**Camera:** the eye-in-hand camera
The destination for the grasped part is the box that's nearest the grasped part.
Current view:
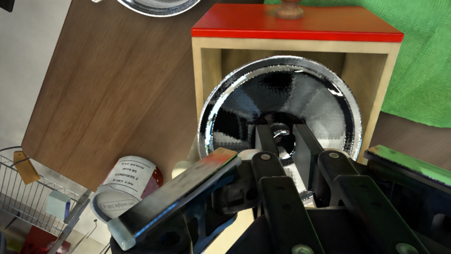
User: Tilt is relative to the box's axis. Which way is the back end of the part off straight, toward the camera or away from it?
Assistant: Toward the camera, by 15°.

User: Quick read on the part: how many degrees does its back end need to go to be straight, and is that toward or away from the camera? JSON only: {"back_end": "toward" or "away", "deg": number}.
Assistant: {"back_end": "away", "deg": 15}

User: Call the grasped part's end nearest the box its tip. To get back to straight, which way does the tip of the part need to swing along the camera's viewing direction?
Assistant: Toward the camera

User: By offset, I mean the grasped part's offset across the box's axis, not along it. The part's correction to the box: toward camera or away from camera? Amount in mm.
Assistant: Away from camera, 7.1 mm.

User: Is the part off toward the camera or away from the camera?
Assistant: toward the camera

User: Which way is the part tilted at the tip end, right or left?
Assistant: Left

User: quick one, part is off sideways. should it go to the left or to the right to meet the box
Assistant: to the right

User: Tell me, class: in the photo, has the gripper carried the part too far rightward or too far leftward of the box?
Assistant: It has carried it too far leftward.

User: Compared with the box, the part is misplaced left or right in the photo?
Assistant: Left
